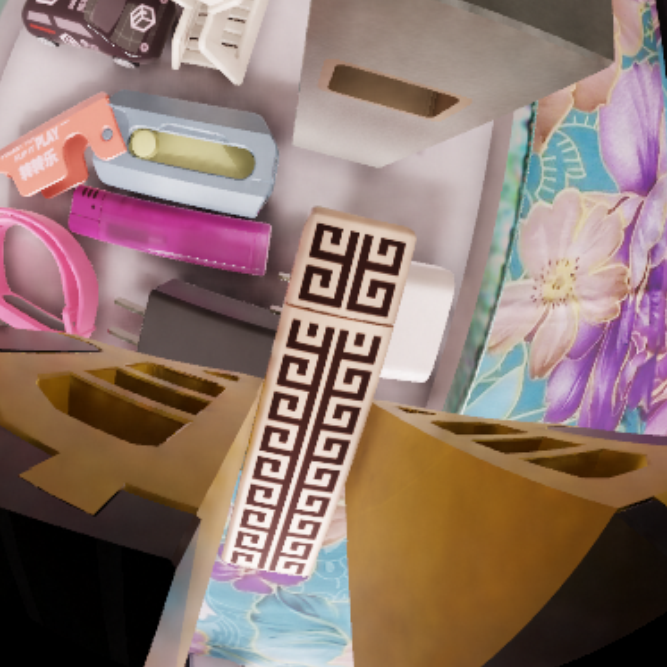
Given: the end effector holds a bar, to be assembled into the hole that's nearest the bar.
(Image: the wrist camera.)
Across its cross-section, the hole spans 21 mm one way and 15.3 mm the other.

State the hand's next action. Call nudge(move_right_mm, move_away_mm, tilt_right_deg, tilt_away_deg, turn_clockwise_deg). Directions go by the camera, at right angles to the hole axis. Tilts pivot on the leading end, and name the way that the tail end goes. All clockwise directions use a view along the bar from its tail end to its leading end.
nudge(-0.1, -3.8, 0, 0, 3)
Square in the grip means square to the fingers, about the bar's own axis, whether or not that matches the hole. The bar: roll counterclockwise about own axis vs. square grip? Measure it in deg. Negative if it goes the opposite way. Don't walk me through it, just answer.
0.9
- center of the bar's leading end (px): (362, 216)
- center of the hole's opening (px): (390, 94)
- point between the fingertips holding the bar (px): (304, 416)
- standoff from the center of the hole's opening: 21.3 mm
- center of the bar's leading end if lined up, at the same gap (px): (361, 216)
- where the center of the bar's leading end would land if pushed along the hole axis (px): (389, 100)
